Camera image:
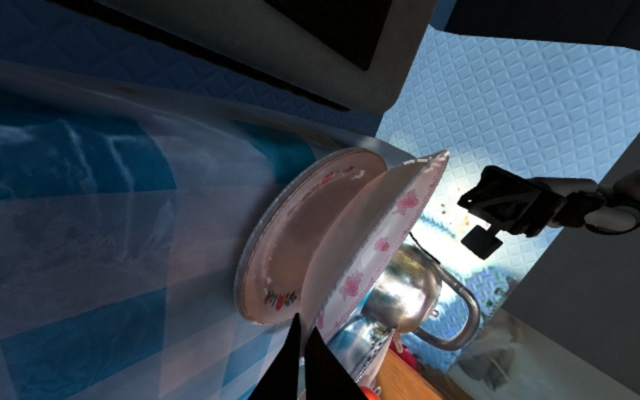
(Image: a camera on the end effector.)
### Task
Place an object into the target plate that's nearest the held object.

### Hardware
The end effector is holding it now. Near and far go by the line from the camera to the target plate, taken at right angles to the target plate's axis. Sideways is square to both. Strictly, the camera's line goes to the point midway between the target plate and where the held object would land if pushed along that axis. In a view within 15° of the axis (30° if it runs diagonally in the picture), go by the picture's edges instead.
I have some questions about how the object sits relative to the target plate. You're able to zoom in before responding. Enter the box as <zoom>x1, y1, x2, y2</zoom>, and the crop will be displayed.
<zoom>80, 10, 470, 400</zoom>
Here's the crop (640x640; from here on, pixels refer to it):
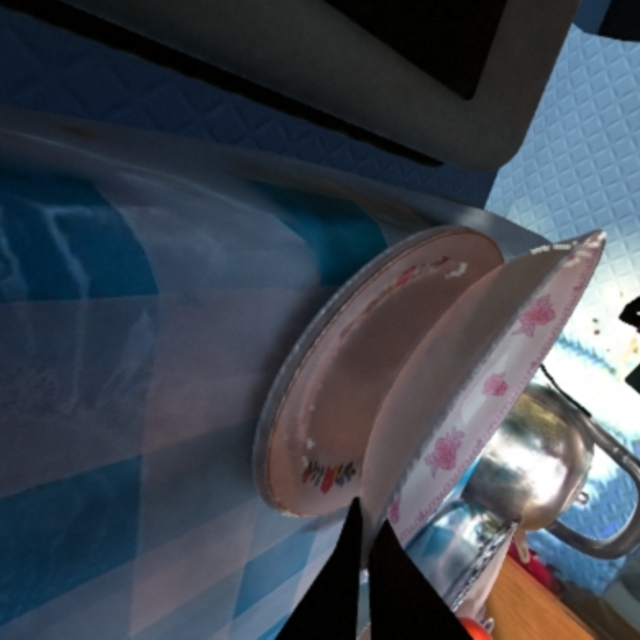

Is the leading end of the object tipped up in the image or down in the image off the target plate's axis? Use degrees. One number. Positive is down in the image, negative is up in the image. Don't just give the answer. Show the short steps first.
Leading end at (440, 364)
30 mm back along its center line: (489, 400)
If it were straight, that would be at (489, 398)
The difference has a component of 0.7 px down in the image
At about 2.09 px/mm, that's 0.7 / 2.09 = 0.3 mm
Its tail end leans asin(0.3 / 30) = 1° that way, so its leading end points up in the image
Final answer: -1

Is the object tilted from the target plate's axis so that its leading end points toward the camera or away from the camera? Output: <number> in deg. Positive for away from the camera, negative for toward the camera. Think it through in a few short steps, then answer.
If it were straight, the object would be seen about 68° from end-on
It's seen about 74° from end-on
Its tail end leans 74 - 68 = 6° away from the camera, so its leading end points toward the camera
Final answer: -6
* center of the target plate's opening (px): (409, 386)
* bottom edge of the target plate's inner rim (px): (319, 511)
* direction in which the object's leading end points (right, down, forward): [-0.74, -0.51, 0.44]
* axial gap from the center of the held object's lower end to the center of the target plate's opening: 10.3 mm
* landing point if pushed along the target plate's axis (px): (425, 354)
